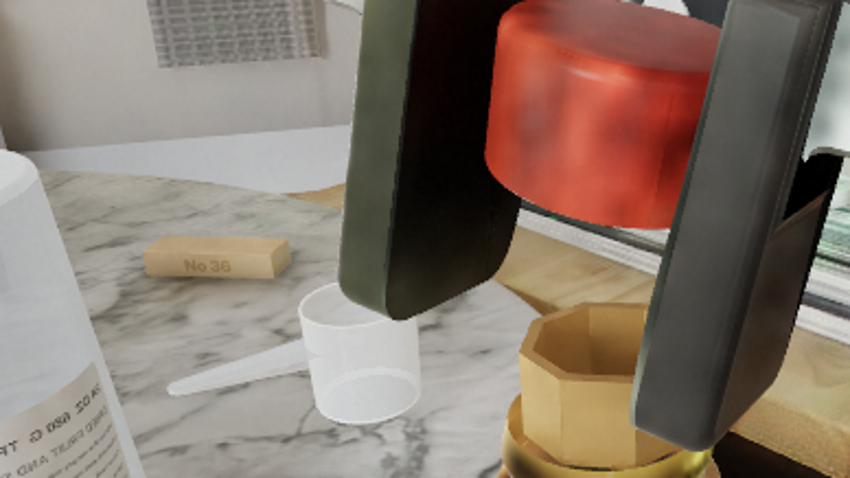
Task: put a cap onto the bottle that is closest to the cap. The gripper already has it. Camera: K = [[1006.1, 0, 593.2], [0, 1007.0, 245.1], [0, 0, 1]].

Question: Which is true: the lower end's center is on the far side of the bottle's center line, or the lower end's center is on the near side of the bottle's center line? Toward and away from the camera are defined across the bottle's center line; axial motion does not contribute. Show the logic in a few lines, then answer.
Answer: Lower end at x=610, y=172, bottle at x=608, y=339
Gap along the axis ≈ 20.7 mm
Pushed straight on, it lands at x=614, y=361
Its miss has a component of 22.7 px to the near side
Scale that way ≈ 4.51 px/mm
Offset = 22.7 / 4.51 = 5.0 mm
=> Near side
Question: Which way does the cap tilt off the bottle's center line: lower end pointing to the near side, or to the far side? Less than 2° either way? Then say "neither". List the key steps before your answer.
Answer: If it were straight, the cap would be seen about 72° from end-on
It's seen about 68° from end-on
Its upper end leans 72 - 68 = 4° to the near side, so its lower end points to the far side
=> Far side
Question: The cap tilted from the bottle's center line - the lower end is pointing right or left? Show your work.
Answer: Lower end at x=610, y=172
10 mm back along its center line: x=629, y=72
If it were straight, that would be at x=608, y=69
The difference has a component of 20.8 px right
At about 10.86 px/mm, that's 20.8 / 10.86 = 1.9 mm
Its upper end leans asin(1.9 / 10) = 11° that way, so its lower end points left
=> Left
